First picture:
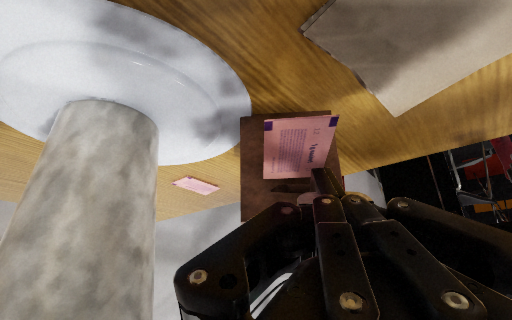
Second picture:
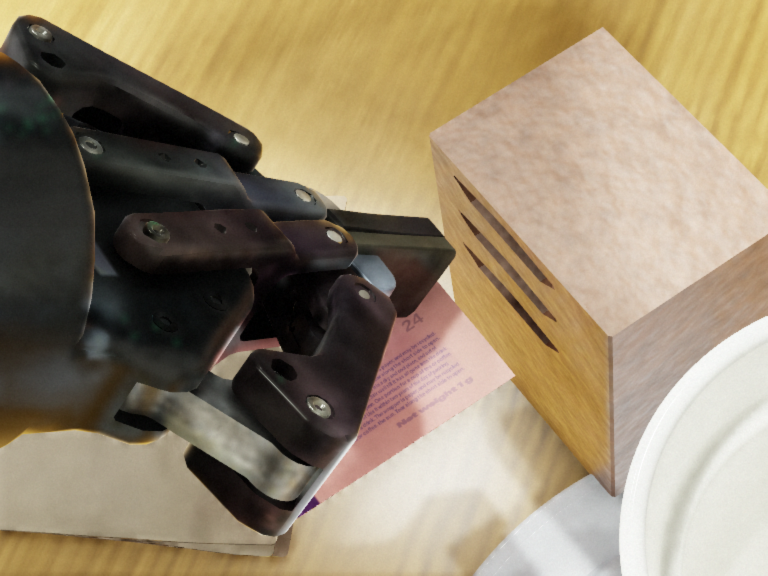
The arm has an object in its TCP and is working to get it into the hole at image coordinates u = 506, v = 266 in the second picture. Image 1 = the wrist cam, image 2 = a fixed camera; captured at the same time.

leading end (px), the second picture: (471, 321)
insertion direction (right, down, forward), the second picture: [0.83, -0.52, 0.22]
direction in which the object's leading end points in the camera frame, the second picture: [0.82, -0.55, 0.14]
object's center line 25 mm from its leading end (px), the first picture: (295, 158)
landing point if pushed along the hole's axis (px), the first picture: (290, 185)
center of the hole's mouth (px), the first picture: (299, 188)
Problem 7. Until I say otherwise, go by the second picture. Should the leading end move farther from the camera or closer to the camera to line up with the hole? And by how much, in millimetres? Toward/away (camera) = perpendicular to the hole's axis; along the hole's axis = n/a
0.7 mm farther
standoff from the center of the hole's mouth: 14.4 mm
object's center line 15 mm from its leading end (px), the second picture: (417, 357)
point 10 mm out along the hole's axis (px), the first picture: (301, 183)
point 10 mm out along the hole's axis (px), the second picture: (471, 289)
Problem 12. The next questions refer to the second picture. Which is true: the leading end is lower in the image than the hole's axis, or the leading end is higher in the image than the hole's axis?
lower
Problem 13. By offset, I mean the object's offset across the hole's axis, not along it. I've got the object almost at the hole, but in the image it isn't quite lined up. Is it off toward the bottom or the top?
bottom
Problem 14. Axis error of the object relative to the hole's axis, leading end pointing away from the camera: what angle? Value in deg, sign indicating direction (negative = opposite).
-4
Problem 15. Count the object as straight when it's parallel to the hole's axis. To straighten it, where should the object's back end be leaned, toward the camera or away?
It should be leaned toward the camera.
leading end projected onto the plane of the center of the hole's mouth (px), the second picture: (521, 288)
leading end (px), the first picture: (292, 177)
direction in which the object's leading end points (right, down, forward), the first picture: [0.04, 0.48, 0.87]
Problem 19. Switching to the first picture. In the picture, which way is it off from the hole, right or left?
left
